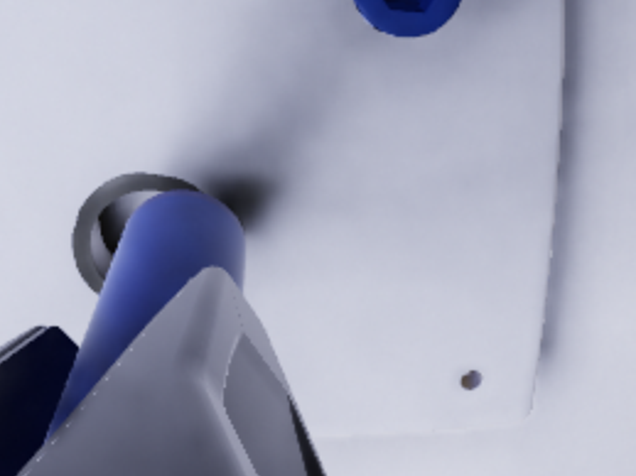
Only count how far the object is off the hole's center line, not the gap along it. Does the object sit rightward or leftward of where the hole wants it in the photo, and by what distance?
Rightward, 4 mm
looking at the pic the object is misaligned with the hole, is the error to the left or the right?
to the right
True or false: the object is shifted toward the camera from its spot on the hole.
True
